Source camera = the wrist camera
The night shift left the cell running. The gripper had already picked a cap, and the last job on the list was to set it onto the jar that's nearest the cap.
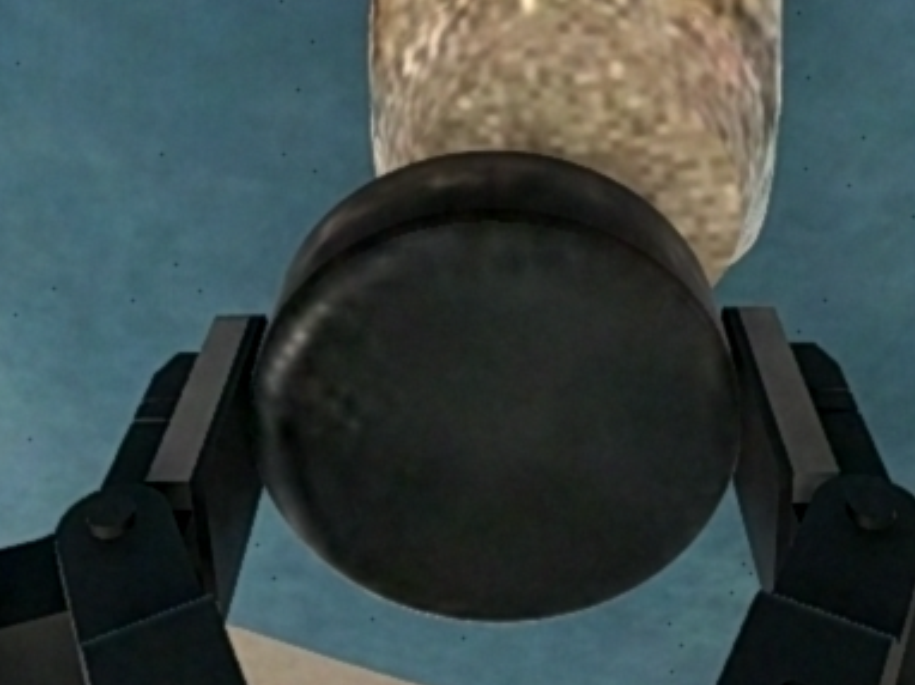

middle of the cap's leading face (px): [495, 350]
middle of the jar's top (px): [569, 217]
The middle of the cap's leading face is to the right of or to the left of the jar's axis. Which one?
left
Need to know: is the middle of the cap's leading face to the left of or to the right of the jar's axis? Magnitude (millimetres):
left, 10.1 mm
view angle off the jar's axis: 38°
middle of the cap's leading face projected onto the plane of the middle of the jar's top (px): [504, 251]
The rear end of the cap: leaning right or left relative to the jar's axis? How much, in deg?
right, 3°
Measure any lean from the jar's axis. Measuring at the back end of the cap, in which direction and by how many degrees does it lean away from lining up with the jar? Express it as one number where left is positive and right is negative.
-3°
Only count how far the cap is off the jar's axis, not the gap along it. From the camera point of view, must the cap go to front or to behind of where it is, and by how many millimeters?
To front, 8.0 mm
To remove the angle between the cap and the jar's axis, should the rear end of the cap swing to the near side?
no
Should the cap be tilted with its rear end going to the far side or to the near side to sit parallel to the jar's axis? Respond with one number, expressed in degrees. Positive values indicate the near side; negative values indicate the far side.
-9
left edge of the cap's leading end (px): [272, 340]
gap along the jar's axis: 22.2 mm
